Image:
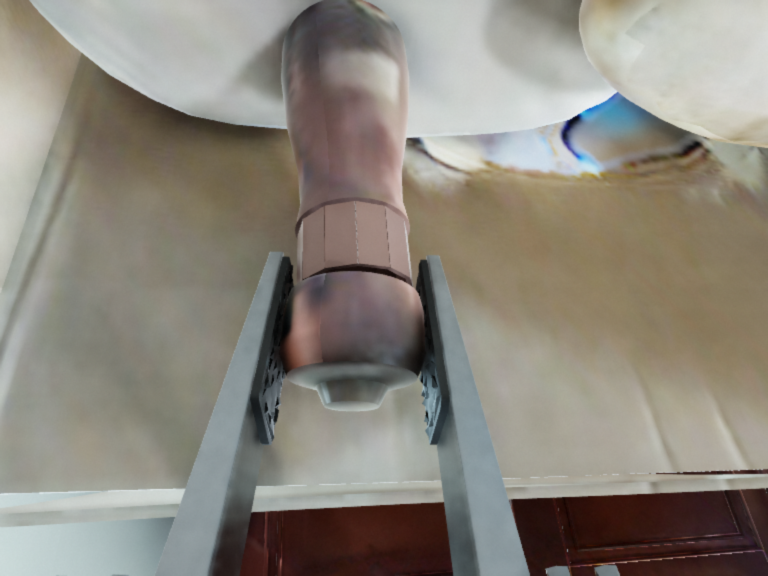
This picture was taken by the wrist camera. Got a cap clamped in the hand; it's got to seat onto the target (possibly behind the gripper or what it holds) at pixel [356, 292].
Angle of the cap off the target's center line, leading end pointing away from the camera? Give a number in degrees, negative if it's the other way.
0
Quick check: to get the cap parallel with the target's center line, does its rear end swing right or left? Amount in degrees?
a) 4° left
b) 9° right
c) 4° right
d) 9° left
c
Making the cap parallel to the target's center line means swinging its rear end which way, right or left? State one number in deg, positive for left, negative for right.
-4
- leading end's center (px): [355, 301]
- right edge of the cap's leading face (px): [420, 302]
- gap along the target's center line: 2.9 mm
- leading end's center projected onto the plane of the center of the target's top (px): [354, 292]
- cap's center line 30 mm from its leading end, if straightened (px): [359, 404]
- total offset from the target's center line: 0.6 mm
